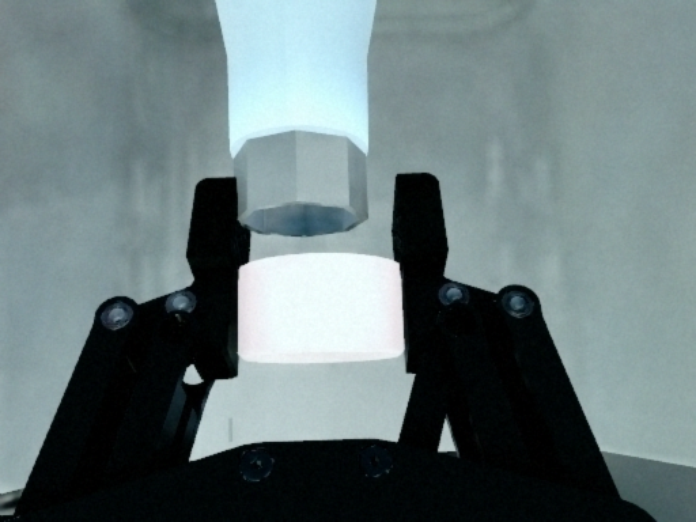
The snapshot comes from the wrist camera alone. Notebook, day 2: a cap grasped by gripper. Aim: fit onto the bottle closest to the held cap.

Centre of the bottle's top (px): [301, 220]
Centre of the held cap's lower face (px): [320, 270]
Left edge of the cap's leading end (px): [238, 272]
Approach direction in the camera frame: [-0.03, -0.98, 0.21]
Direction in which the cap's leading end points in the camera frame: [-0.03, -0.98, 0.21]
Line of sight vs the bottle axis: 74 deg
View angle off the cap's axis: 79 deg
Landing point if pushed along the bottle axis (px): [318, 223]
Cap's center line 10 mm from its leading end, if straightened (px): [321, 324]
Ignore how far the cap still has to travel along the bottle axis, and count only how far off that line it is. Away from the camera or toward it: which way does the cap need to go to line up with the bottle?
toward
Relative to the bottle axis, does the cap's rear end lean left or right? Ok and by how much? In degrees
0 deg
